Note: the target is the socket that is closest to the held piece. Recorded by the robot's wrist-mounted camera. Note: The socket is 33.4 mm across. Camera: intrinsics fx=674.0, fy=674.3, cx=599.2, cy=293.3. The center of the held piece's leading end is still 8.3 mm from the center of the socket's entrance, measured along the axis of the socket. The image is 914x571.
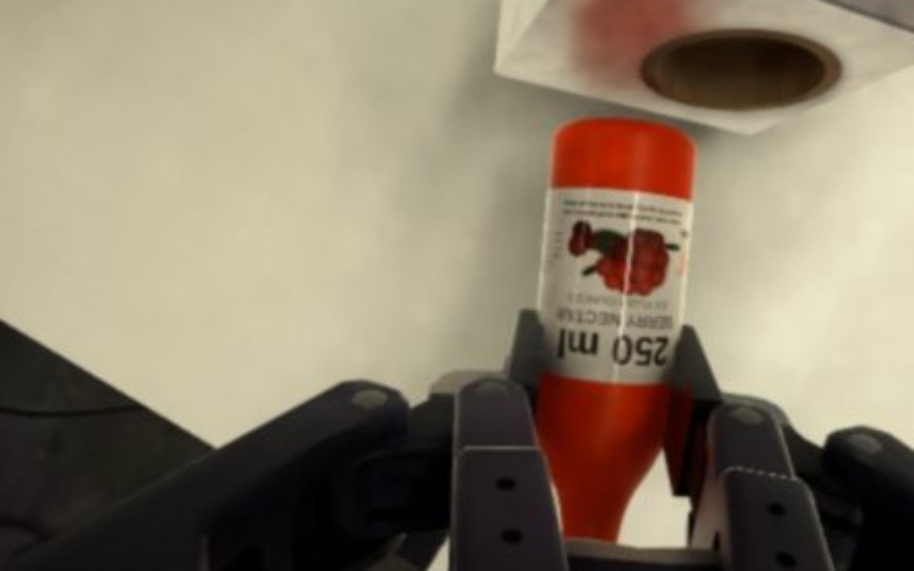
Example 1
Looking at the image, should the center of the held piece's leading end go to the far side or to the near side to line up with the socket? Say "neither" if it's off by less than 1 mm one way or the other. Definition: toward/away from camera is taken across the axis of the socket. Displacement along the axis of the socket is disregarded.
Near side
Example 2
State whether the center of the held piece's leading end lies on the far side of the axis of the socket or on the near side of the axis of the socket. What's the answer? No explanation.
Far side
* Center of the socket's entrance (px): [737, 75]
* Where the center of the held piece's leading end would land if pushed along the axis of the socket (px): [628, 94]
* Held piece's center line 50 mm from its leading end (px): [606, 357]
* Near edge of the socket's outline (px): [748, 36]
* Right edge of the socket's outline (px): [823, 79]
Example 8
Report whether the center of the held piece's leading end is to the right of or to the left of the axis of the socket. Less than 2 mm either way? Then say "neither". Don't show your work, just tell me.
Left
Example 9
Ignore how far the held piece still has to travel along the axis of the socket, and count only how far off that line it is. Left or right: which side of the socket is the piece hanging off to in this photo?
left
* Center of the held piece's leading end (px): [625, 131]
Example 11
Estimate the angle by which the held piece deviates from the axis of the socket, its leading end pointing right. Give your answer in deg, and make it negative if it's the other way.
1
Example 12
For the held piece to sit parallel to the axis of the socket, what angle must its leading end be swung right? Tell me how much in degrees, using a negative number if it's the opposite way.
-1
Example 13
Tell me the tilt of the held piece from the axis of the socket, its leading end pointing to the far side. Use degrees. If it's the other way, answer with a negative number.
-6
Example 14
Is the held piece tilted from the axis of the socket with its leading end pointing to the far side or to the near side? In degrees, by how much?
Near side, 6 deg
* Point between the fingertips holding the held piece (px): [601, 362]
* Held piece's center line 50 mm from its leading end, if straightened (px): [607, 359]
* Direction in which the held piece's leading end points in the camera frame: [0.09, -1.00, -0.03]
